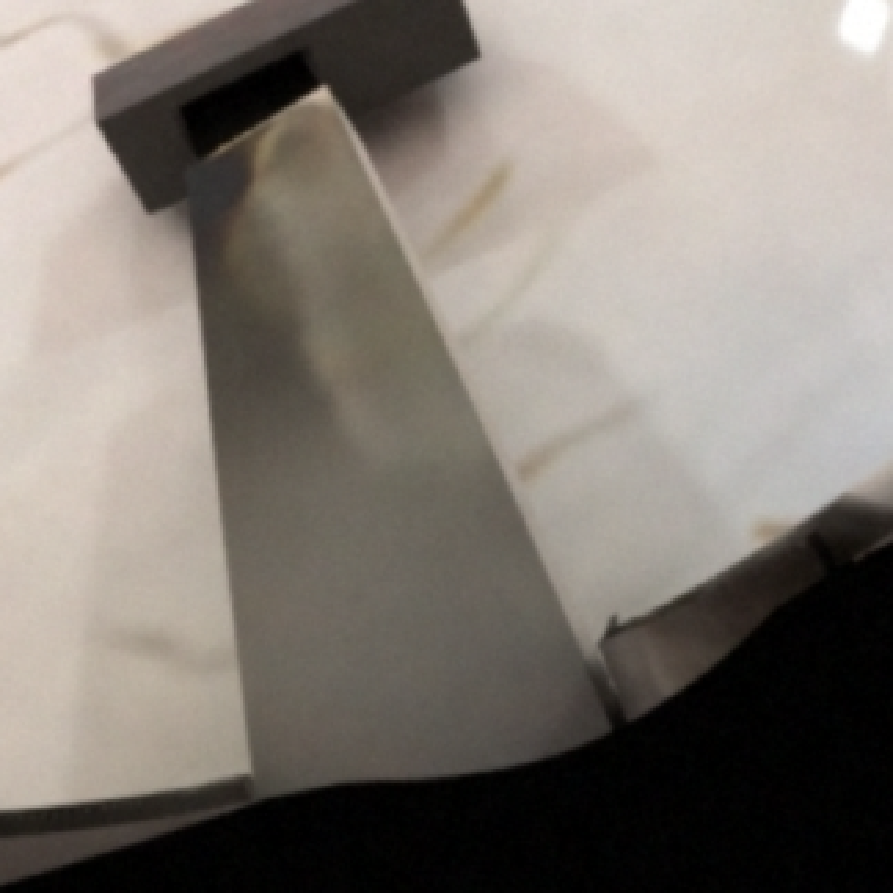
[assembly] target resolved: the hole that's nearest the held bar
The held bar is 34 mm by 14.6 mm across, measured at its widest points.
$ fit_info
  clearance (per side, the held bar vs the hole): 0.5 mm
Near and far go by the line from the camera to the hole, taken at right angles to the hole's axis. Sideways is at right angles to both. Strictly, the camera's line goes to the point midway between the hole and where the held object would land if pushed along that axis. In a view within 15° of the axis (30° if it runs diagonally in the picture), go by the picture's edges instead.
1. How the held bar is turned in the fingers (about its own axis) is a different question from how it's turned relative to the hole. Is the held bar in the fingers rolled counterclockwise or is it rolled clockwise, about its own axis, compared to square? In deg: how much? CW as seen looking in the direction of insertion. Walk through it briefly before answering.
Across its leading end, its midline runs from (203, 193) to (342, 110)
Square in the fingers, that would run from (198, 185) to (347, 120)
So it's rolled about 8° counterclockwise
=> counterclockwise, 8°

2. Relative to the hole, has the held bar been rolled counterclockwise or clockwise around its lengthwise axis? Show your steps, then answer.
Across its leading end, its midline runs from (203, 193) to (342, 110)
Matched to the hole, that would run from (197, 184) to (347, 120)
So it's rolled about 9° counterclockwise
=> counterclockwise

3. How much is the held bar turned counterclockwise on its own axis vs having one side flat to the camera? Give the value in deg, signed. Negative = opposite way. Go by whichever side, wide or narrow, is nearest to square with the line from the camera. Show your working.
Across its leading end, its midline runs from (203, 193) to (342, 110)
Square to the camera, that would run from (193, 175) to (350, 130)
So it's rolled about 17° counterclockwise
=> 17
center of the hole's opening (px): (252, 105)
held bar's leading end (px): (272, 152)
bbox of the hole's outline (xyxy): [170, 45, 332, 164]
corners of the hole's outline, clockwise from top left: (170, 110), (308, 45), (332, 101), (198, 164)
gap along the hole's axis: 23.9 mm
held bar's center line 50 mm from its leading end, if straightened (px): (337, 290)
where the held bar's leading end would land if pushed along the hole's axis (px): (250, 107)
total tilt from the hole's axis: 5°
